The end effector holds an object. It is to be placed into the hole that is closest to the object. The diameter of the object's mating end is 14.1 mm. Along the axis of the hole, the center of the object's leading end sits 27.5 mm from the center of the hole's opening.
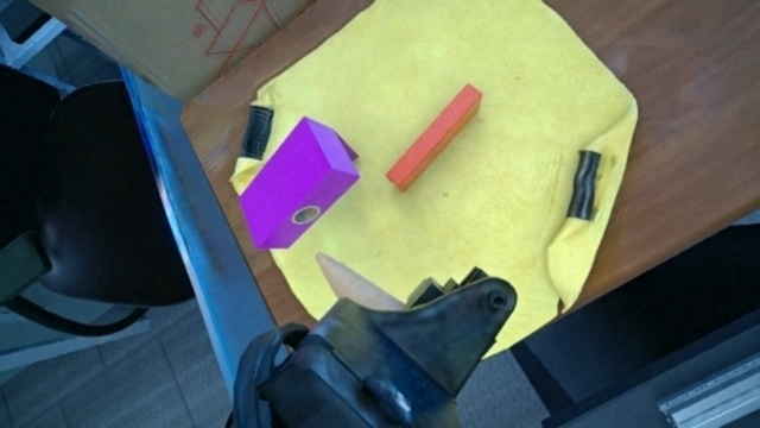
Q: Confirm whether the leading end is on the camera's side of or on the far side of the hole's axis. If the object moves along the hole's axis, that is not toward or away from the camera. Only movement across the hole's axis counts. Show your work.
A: Leading end at [317, 253], hole at [306, 215]
Gap along the axis ≈ 27.5 mm
Pushed straight in, it lands at [300, 214]
Its miss has a component of 2.5 px towards the camera
Scale that way ≈ 0.83 px/mm
Offset = 2.5 / 0.83 = 3.0 mm
=> camera's side
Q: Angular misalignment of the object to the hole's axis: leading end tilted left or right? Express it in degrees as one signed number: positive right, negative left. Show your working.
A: Leading end at [317, 253]
30 mm back along its center line: [353, 291]
If it were straight, that would be at [338, 302]
The difference has a component of 17.8 px right
At about 1.94 px/mm, that's 17.8 / 1.94 = 9.2 mm
Its tail end leans asin(9.2 / 30) = 18° that way, so its leading end points left
=> -18
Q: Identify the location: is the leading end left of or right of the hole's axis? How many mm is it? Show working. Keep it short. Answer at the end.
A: Leading end at [317, 253], hole at [306, 215]
Gap along the axis ≈ 27.5 mm
Pushed straight in, it lands at [300, 214]
Its miss has a component of 5.4 px left
Scale that way ≈ 1.69 px/mm
Offset = 5.4 / 1.69 = 3.2 mm
=> 3.2 mm left
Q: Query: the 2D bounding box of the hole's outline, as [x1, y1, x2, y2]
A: [294, 207, 317, 222]
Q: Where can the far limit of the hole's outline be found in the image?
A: [308, 220]
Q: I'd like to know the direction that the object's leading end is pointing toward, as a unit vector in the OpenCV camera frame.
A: [-0.70, -0.63, 0.33]
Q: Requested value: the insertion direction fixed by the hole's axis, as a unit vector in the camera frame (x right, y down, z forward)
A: [-0.45, -0.79, 0.41]
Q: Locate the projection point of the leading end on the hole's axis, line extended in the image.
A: [323, 253]
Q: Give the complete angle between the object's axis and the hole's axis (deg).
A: 18
